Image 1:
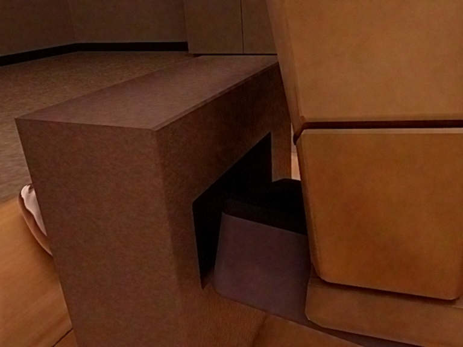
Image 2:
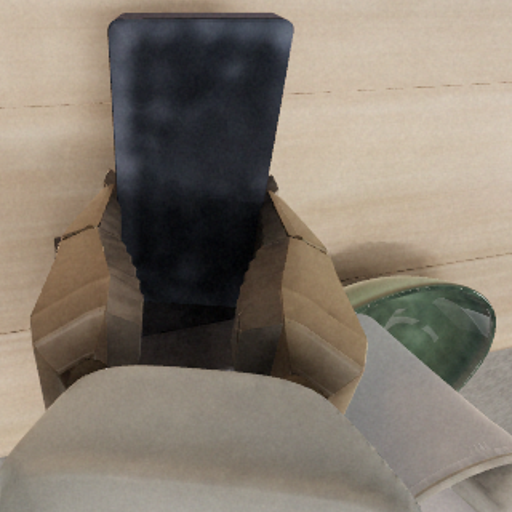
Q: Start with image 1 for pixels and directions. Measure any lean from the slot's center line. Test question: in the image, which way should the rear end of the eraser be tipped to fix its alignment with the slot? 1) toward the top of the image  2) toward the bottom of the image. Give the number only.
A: 1

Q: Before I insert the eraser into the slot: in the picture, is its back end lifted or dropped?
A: Dropped

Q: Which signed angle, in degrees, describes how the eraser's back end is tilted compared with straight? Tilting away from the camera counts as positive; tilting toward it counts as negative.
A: +2°

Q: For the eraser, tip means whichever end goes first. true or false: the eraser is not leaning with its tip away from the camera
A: true

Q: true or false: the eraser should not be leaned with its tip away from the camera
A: false

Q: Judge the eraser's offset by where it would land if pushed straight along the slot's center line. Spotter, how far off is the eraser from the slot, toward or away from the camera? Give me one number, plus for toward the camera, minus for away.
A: -2 mm

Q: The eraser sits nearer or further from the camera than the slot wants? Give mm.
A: Further, 2 mm.

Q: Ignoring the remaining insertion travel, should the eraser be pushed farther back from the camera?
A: No.

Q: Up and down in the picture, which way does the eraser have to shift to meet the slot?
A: Up

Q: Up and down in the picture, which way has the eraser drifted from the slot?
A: Down

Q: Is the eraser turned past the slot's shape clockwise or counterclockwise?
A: clockwise

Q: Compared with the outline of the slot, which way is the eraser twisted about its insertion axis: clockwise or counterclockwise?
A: It's twisted clockwise.
